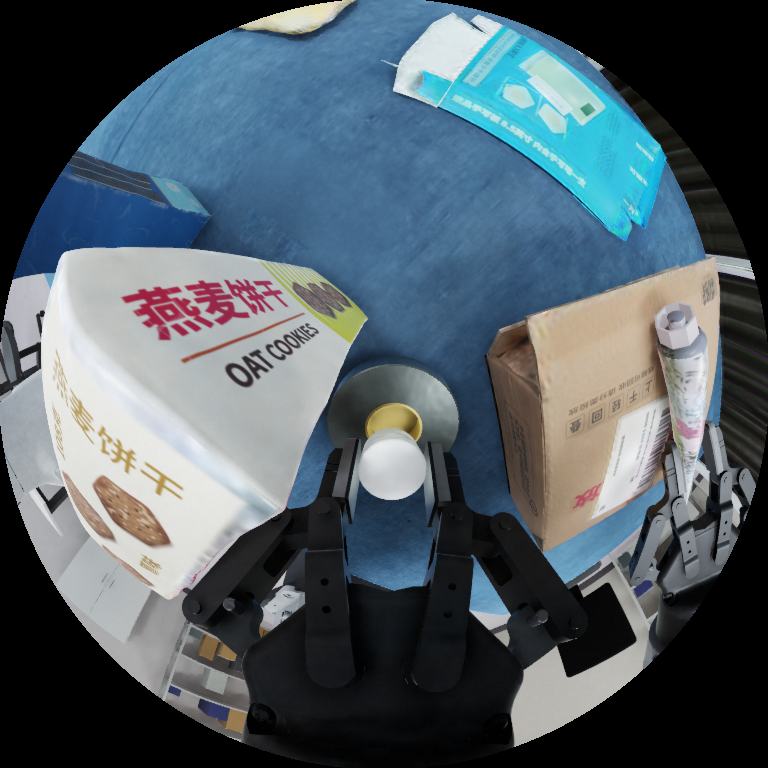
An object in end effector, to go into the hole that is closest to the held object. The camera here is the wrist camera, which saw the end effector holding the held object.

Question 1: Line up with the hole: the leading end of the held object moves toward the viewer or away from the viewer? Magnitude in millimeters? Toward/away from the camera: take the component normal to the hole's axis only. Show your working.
Leading end at (390, 453), hole at (393, 428)
Gap along the axis ≈ 27.1 mm
Pushed straight in, it lands at (389, 428)
Its miss has a component of 0.2 px toward the viewer
Scale that way ≈ 1.31 px/mm
Offset = 0.2 / 1.31 = 0.2 mm
Answer: away, 0.2 mm

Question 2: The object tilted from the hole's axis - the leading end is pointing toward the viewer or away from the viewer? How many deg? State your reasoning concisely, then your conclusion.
If it were straight, the object would be seen about 37° from end-on
It's seen about 22° from end-on
Its rear end leans 37 - 22 = 15° toward the viewer, so its leading end points away from the viewer
Answer: away, 15°

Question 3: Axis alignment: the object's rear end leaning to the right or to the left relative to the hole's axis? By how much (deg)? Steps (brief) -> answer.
Leading end at (390, 453)
20 mm back along its center line: (392, 468)
If it were straight, that would be at (391, 477)
The difference has a component of 1.6 px to the right
At about 2.02 px/mm, that's 1.6 / 2.02 = 0.8 mm
Its rear end leans asin(0.8 / 20) = 2° that way, so its leading end points to the left
Answer: right, 2°
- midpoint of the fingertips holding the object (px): (392, 461)
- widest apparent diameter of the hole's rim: 53 px
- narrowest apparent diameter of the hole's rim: 45 px
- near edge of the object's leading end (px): (389, 427)
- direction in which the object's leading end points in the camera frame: [-0.02, -0.13, 0.99]
